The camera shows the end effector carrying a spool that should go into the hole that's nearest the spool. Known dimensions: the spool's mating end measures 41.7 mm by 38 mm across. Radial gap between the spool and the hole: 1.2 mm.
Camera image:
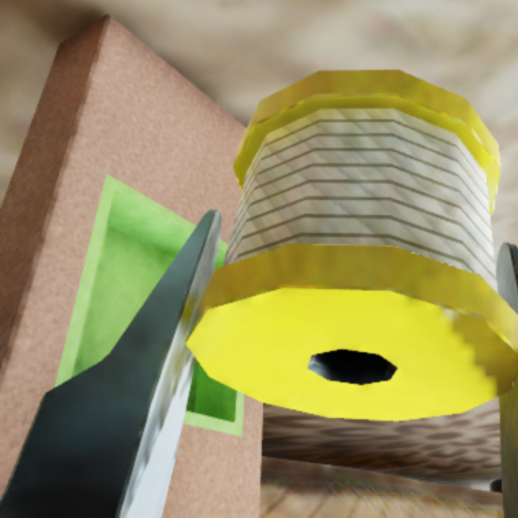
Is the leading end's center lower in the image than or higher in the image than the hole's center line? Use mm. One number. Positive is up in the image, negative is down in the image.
0
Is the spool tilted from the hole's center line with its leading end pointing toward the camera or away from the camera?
away
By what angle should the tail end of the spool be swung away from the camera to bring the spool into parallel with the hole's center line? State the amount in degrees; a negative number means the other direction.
5
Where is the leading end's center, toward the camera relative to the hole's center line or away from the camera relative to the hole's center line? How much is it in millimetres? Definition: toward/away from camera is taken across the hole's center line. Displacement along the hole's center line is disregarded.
toward, 12 mm
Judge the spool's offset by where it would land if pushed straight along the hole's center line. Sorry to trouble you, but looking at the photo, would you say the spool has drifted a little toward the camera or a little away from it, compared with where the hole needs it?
toward
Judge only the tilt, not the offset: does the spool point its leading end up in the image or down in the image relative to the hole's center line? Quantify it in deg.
up, 1°
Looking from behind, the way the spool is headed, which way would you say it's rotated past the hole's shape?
Clockwise.
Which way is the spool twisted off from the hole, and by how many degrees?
Clockwise, 8°
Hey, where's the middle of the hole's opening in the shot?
(176,309)
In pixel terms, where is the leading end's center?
(256,285)
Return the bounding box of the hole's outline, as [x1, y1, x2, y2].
[70, 189, 245, 422]
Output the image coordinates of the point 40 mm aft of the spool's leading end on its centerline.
(454,225)
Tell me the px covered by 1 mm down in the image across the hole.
4.5
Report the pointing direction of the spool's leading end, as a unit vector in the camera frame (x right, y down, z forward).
[-0.82, 0.32, 0.47]
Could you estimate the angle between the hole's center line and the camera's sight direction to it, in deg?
47°
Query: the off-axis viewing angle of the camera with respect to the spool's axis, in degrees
49°
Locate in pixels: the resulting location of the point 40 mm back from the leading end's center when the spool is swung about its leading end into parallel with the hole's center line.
(461,220)
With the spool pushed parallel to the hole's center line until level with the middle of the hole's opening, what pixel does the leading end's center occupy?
(135,323)
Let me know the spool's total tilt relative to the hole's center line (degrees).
5°
